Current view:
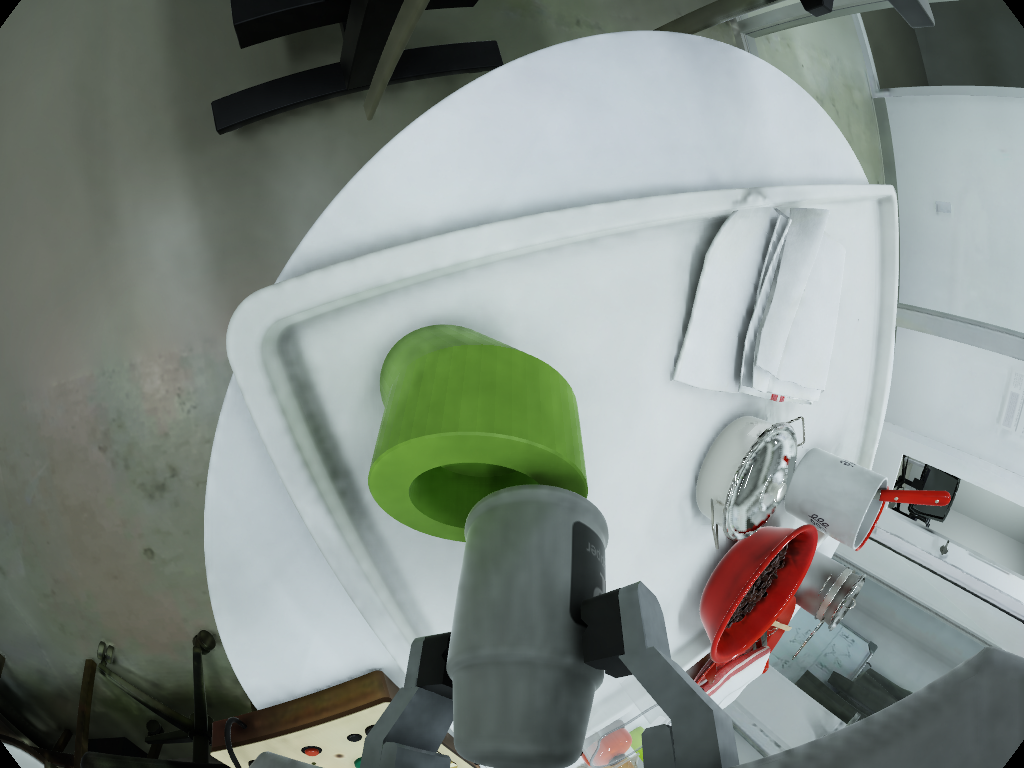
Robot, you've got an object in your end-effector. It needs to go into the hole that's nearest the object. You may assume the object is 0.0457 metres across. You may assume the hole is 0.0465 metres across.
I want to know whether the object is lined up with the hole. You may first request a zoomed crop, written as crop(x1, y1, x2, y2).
crop(290, 278, 780, 768)
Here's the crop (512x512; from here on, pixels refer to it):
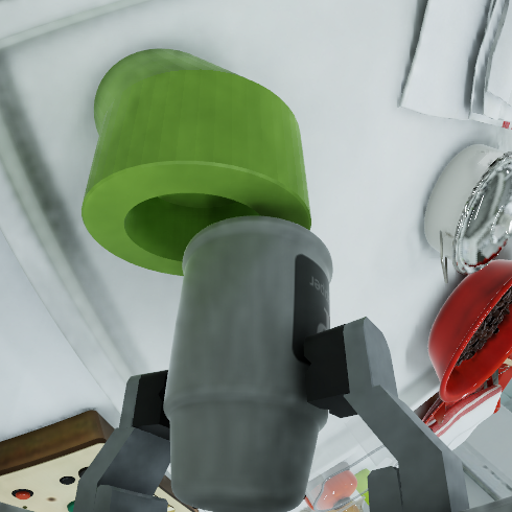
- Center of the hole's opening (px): (195, 232)
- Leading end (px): (257, 268)
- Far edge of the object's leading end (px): (251, 310)
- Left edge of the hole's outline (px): (125, 230)
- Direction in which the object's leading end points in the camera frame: [0.10, -0.49, 0.87]
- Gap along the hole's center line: 13.1 mm
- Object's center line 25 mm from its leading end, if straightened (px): (259, 346)
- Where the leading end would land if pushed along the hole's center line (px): (256, 231)
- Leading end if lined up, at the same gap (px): (193, 269)
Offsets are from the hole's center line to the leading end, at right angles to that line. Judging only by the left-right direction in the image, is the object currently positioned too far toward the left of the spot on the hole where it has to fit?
No
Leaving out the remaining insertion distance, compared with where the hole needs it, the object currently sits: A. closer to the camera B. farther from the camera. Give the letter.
A
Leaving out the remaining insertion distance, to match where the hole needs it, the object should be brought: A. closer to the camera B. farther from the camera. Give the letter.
B
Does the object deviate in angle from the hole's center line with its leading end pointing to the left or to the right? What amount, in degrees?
Right, 6°
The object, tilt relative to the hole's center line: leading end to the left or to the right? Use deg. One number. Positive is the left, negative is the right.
-6
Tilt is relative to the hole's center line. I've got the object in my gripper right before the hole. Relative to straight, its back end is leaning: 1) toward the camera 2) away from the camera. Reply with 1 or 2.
1
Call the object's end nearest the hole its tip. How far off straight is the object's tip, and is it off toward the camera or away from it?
16°, away from the camera
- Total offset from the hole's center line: 19.7 mm
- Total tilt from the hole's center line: 17°
